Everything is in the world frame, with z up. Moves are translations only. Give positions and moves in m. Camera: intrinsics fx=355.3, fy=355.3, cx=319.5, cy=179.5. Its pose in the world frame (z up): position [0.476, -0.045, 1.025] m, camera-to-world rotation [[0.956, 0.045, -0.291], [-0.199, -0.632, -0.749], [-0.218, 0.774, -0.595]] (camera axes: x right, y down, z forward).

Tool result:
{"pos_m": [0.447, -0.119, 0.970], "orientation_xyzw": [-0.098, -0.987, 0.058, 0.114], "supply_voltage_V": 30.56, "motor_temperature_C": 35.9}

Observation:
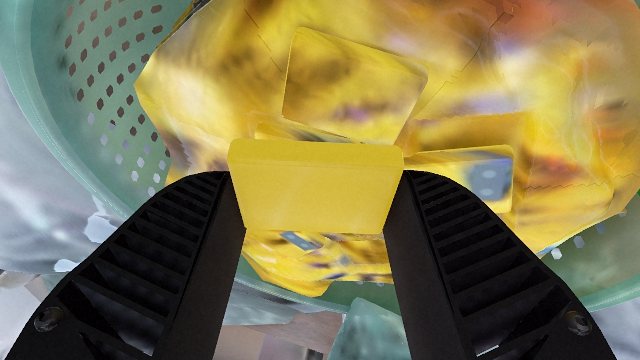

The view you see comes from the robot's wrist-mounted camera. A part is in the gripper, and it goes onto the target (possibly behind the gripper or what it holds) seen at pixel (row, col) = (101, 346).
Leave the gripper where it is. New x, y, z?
[0.447, -0.119, 0.970]

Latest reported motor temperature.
35.9 C
